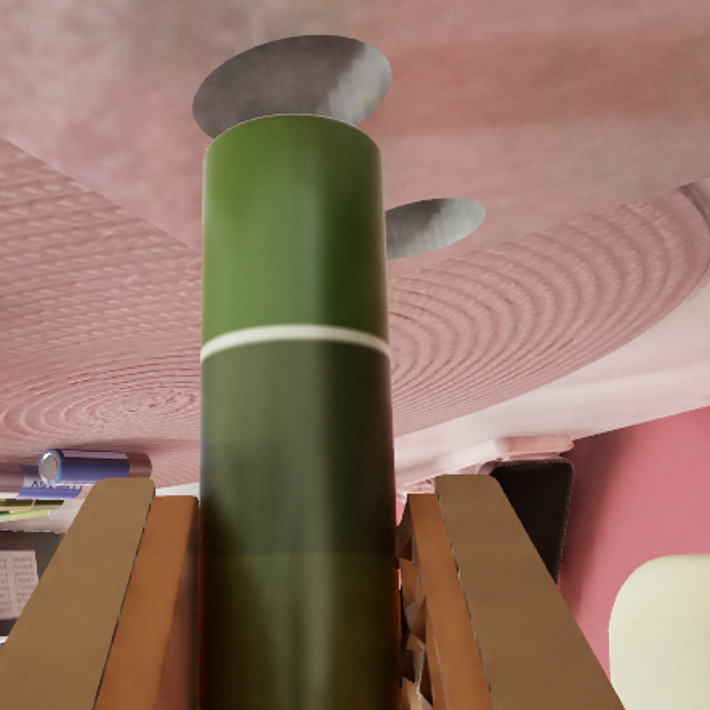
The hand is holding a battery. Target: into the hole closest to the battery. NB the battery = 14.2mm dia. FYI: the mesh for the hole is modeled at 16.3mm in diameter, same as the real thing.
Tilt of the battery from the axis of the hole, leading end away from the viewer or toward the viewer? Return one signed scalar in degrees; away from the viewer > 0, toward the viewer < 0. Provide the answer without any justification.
1.1

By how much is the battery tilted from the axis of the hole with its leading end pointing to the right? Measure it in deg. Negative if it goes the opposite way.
9.4

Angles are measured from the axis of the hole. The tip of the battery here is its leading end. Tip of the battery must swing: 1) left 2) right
1
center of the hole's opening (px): (292, 98)
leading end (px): (292, 140)
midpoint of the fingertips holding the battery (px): (296, 562)
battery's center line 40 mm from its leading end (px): (299, 662)
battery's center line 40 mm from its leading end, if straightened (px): (393, 652)
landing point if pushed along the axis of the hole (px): (284, 99)
